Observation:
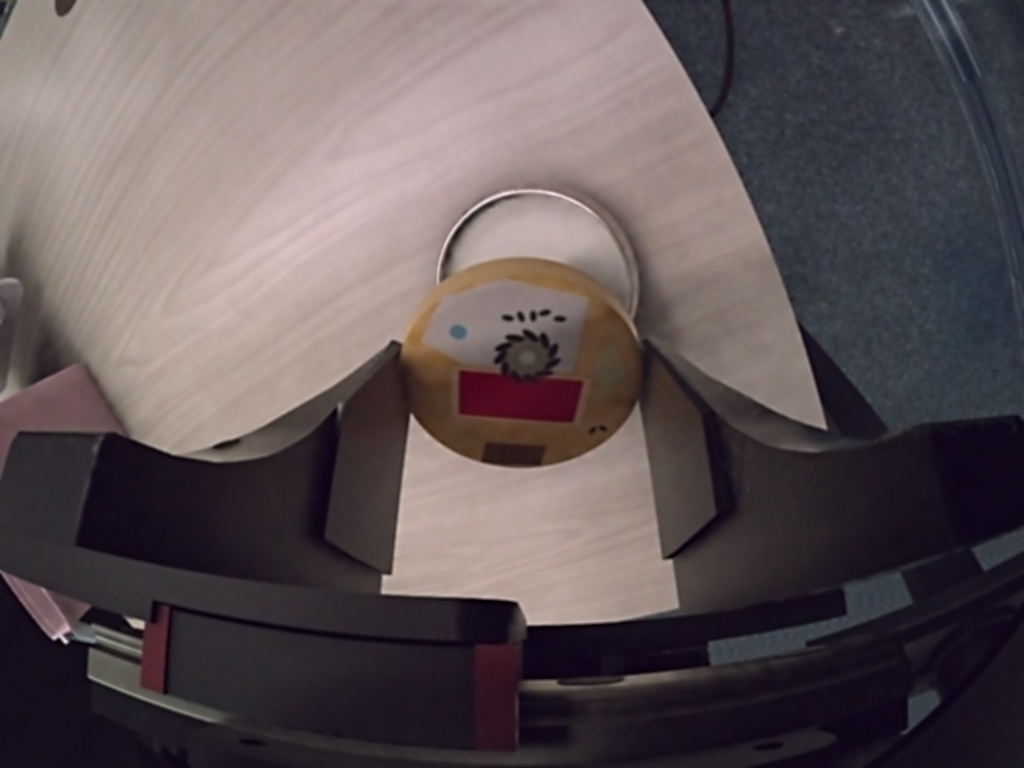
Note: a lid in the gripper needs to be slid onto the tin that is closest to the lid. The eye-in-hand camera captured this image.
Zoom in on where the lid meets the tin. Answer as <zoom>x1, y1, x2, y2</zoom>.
<zoom>230, 60, 750, 580</zoom>
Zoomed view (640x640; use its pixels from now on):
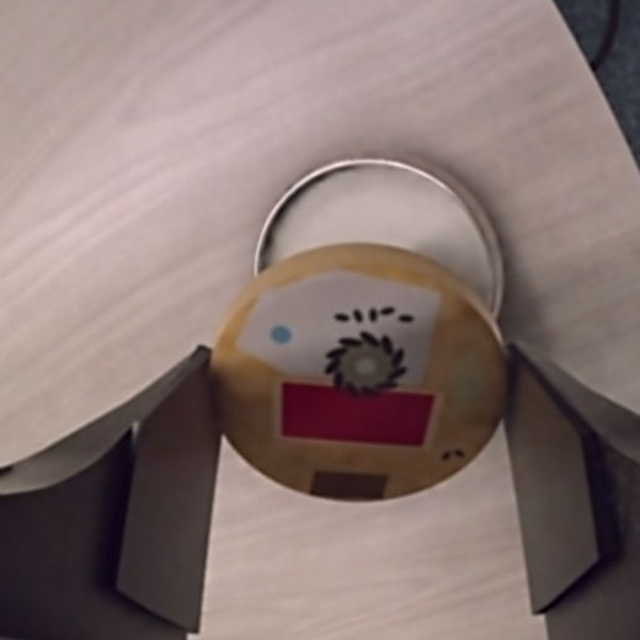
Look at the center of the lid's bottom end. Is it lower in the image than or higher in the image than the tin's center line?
Lower
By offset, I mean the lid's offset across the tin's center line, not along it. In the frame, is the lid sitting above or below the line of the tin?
Below
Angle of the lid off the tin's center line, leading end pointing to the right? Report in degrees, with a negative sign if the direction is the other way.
-13
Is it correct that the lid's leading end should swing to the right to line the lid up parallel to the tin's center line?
Yes
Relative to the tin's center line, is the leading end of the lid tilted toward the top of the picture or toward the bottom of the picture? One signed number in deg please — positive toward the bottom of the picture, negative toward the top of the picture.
-14
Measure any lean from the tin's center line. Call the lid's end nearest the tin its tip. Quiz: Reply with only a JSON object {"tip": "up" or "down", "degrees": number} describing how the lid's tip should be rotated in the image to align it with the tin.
{"tip": "down", "degrees": 14}
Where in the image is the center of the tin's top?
(369, 283)
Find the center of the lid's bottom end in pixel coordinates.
(358, 377)
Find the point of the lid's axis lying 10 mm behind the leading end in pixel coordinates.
(358, 403)
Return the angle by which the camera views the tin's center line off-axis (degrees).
19
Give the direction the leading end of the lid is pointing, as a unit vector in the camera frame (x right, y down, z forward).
[0.02, -0.62, 0.78]
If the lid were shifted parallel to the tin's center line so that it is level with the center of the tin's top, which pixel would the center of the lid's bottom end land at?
(378, 346)
